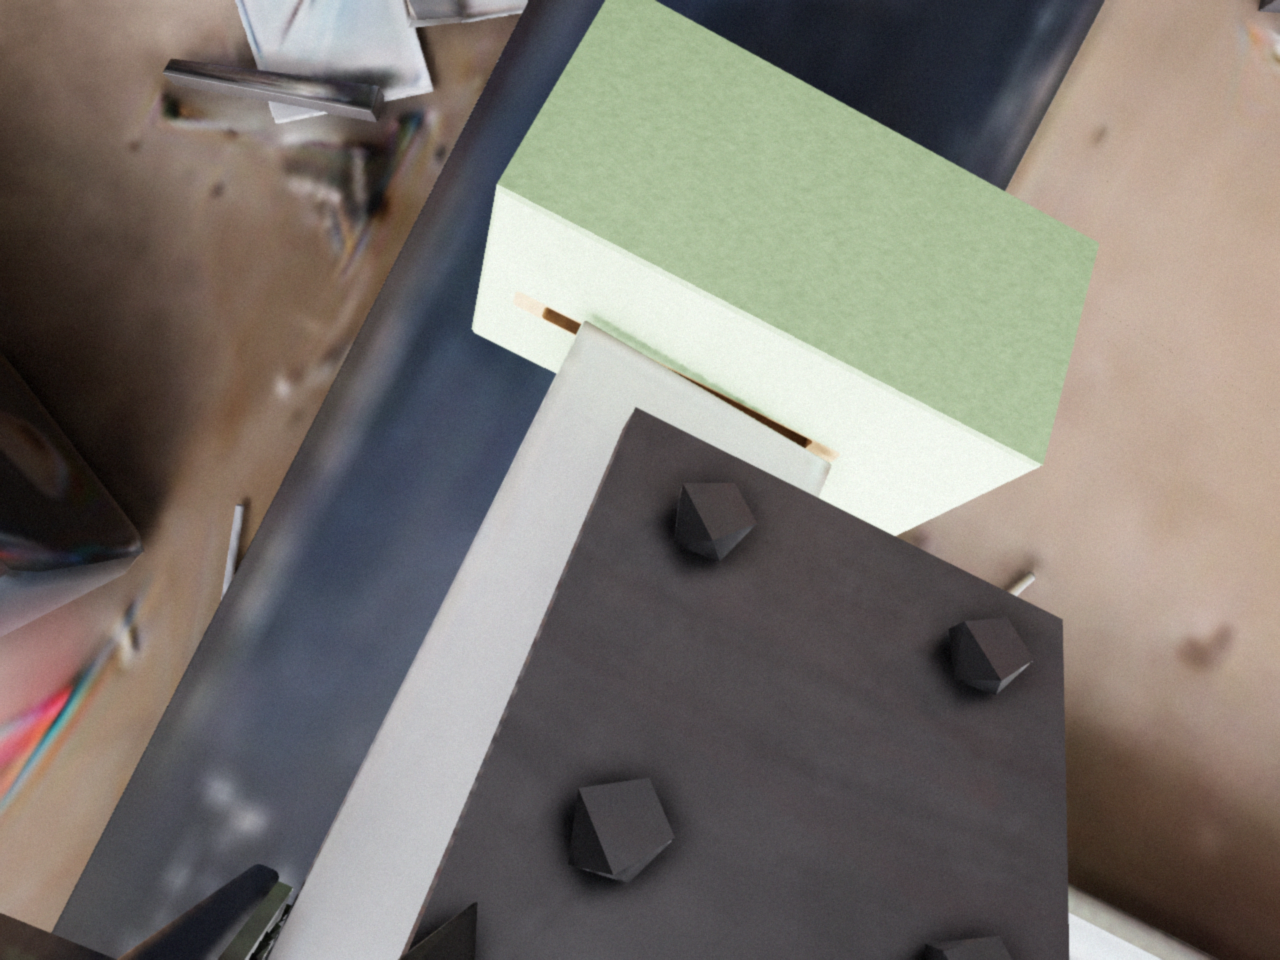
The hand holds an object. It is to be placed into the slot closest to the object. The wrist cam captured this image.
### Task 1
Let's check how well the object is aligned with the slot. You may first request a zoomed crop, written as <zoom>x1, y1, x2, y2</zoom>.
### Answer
<zoom>380, 0, 980, 600</zoom>
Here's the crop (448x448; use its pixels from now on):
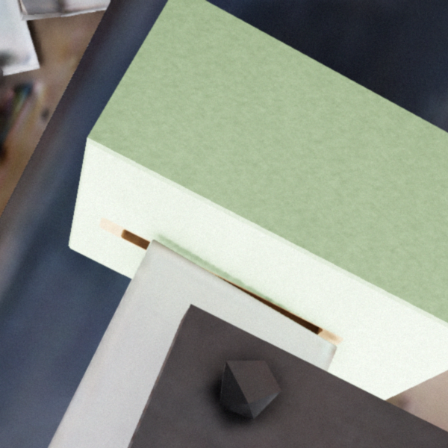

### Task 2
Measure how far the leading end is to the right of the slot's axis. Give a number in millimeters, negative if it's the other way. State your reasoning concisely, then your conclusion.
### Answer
Leading end at [248, 291], slot at [222, 283]
Gap along the axis ≈ 0.8 mm
Pushed straight in, it lands at [249, 288]
Its miss has a component of 26.7 px to the right
Scale that way ≈ 5.35 px/mm
Offset = 26.7 / 5.35 = 5.0 mm
=> 5.0

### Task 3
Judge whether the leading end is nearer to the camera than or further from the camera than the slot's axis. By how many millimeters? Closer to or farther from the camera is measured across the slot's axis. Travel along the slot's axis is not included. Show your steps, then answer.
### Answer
Leading end at [248, 291], slot at [222, 283]
Gap along the axis ≈ 0.8 mm
Pushed straight in, it lands at [249, 288]
Its miss has a component of 6.3 px nearer to the camera
Scale that way ≈ 2.58 px/mm
Offset = 6.3 / 2.58 = 2.4 mm
=> Nearer, 2.4 mm

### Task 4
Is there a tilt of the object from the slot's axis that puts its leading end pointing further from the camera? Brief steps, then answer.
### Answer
Leading end at [248, 291]
10 mm back along its center line: [227, 339]
If it were straight, that would be at [228, 337]
The difference has a component of 3.5 px further from the camera
At about 2.29 px/mm, that's 3.5 / 2.29 = 1.5 mm
Its back end leans asin(1.5 / 10) = 9° that way, so its leading end points nearer to the camera
=> No

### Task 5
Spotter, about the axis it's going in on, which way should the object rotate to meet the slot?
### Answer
Counterclockwise

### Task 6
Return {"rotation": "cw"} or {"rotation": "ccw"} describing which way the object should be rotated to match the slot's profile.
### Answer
{"rotation": "ccw"}

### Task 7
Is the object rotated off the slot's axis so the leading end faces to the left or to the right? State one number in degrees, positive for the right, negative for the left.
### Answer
0
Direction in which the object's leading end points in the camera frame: [0.40, -0.89, 0.23]
